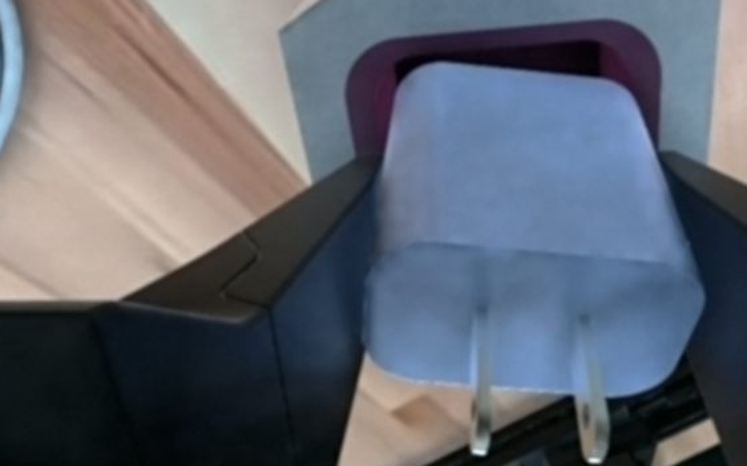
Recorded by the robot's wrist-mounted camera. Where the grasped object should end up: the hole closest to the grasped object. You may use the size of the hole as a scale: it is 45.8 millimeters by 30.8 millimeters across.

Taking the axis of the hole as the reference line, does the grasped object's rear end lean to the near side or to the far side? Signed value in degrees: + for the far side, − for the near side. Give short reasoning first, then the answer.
If it were straight, the grasped object would be seen about 26° from end-on
It's seen about 35° from end-on
Its rear end leans 35 - 26 = 9° to the far side, so its leading end points to the near side
=> +9

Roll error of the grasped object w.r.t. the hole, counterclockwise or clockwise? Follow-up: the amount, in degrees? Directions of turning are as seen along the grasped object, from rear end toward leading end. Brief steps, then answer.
Across its leading end, its midline runs from (393,124) to (627,147)
Matched to the hole, that would run from (394,144) to (631,127)
So it's rolled about 12° clockwise
=> 12° clockwise

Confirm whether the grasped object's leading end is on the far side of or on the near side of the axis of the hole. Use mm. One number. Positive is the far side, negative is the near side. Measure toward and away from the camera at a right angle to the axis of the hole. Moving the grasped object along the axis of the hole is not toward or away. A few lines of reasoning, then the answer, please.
Leading end at (511,136), hole at (504,128)
Gap along the axis ≈ 3.7 mm
Pushed straight in, it lands at (510,127)
Its miss has a component of 0.5 px to the near side
Scale that way ≈ 4.99 px/mm
Offset = 0.5 / 4.99 = 0.1 mm
=> -0.1

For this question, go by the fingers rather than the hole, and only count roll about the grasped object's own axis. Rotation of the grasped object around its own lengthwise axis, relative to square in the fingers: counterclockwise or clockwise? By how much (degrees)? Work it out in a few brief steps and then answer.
Across its leading end, its midline runs from (393,124) to (627,147)
Square in the fingers, that would run from (393,136) to (630,135)
So it's rolled about 7° clockwise
=> 7° clockwise

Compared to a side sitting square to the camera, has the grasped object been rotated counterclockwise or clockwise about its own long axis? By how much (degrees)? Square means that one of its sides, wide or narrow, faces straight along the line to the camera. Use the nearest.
13° clockwise

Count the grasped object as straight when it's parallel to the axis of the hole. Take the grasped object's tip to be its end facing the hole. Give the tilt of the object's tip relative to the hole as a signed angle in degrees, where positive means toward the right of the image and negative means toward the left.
+2°

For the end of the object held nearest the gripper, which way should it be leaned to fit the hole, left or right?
right
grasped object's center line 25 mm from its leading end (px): (520,232)
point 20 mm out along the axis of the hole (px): (511,182)
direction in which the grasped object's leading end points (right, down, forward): [0.01, -0.60, 0.80]
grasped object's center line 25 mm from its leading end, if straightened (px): (522,210)
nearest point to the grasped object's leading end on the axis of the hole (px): (505,137)
